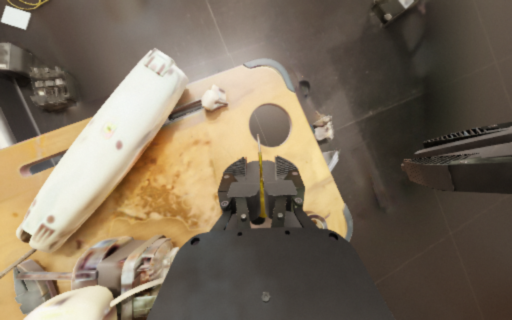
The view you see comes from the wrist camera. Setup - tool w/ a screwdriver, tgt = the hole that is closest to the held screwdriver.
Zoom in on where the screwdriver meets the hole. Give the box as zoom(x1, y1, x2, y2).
zoom(220, 140, 320, 240)
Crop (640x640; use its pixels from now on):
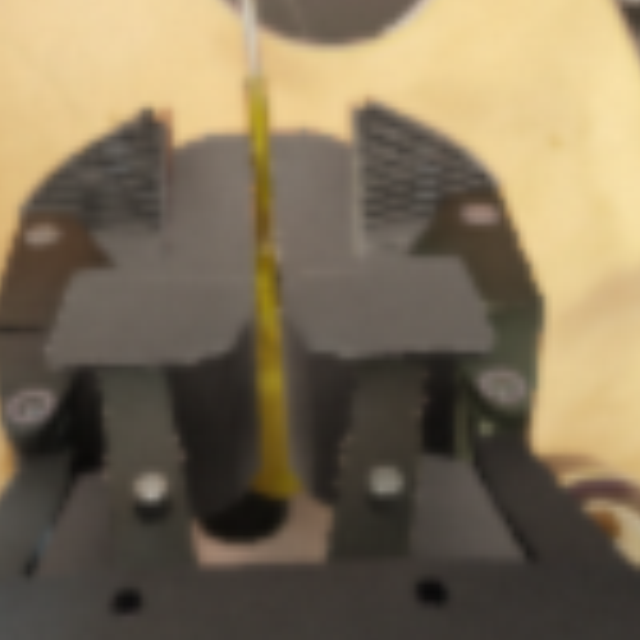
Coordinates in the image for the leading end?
[279, 472]
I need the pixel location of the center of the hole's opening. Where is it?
[242, 511]
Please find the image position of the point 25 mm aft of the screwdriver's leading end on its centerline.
[274, 390]
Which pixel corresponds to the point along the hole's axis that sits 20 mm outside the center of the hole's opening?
[235, 437]
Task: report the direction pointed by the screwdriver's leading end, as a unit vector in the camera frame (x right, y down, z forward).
[0.07, 0.91, 0.41]
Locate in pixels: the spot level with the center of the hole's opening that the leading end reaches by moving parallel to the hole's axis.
[280, 480]
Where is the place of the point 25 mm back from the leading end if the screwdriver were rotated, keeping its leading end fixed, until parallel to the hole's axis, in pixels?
[272, 381]
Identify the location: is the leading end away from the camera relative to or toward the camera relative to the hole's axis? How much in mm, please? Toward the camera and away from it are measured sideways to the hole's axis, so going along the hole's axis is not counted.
Can't tell exactly from this view: somewhere between 3.0 mm away and 13.0 mm away. A closer look or another angle would help.
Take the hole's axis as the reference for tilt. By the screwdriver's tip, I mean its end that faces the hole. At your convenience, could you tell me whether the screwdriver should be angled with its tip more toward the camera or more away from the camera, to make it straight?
Toward
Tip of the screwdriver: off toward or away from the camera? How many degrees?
Away, 8°
